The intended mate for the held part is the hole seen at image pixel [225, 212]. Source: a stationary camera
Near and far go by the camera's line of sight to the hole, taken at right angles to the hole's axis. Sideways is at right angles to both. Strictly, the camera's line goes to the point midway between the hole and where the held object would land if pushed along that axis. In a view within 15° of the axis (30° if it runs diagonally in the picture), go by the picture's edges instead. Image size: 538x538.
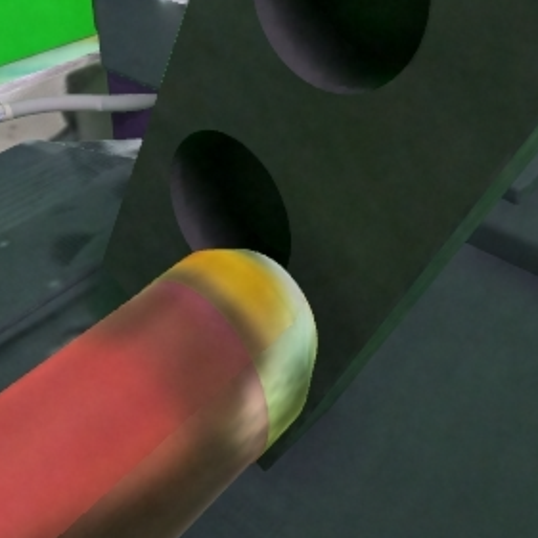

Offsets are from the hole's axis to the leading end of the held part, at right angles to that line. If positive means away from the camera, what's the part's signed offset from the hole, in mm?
-7.9 mm
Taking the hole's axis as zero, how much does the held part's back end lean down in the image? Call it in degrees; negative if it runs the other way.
+1
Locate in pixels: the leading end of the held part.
(267, 310)
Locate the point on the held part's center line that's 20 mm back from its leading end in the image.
(178, 383)
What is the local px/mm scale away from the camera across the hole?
3.2
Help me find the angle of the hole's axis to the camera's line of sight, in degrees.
54
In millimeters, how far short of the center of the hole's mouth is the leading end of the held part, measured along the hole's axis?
9.4 mm
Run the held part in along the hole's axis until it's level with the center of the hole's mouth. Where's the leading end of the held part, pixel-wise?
(303, 282)
